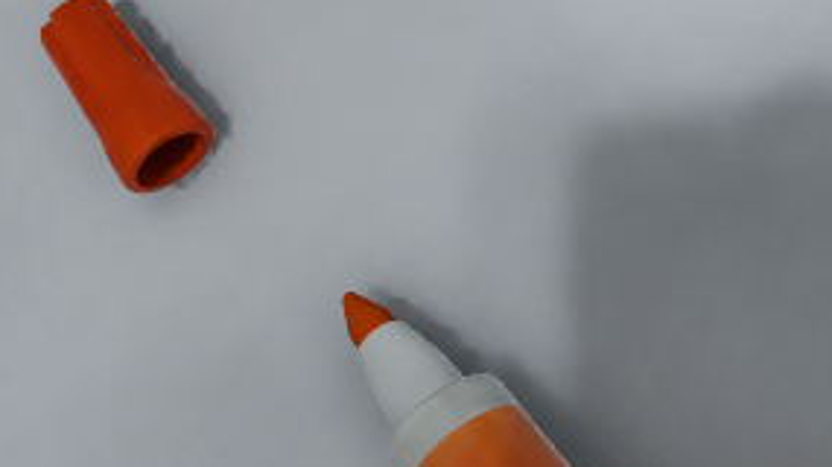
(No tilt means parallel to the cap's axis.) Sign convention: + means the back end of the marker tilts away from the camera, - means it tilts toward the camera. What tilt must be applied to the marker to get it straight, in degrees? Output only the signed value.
+12
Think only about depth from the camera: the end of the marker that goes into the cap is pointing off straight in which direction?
Away from the camera
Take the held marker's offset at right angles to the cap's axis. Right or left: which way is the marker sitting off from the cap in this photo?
right
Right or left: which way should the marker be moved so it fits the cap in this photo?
left
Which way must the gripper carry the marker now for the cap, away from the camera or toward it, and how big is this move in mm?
Away from the camera, 3 mm.
